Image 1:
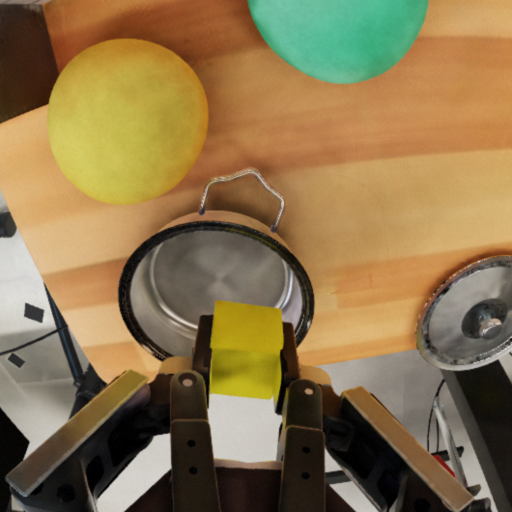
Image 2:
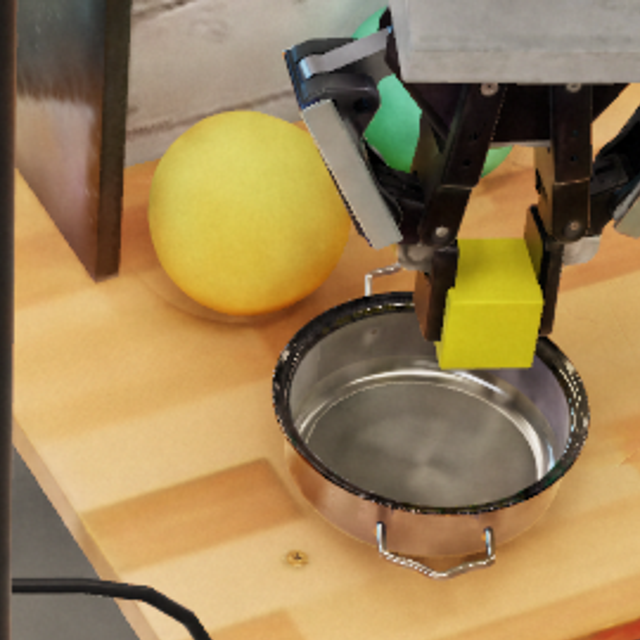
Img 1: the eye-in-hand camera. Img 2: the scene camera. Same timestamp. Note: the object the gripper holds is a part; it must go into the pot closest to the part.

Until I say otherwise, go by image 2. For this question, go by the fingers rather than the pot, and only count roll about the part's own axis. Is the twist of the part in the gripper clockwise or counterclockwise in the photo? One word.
clockwise
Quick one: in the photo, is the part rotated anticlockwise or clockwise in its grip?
It's rotated clockwise in its grip.
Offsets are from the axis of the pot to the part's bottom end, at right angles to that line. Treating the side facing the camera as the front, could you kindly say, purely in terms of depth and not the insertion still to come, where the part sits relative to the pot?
Behind it
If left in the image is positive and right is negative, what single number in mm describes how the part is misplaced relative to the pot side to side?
-11.5 mm
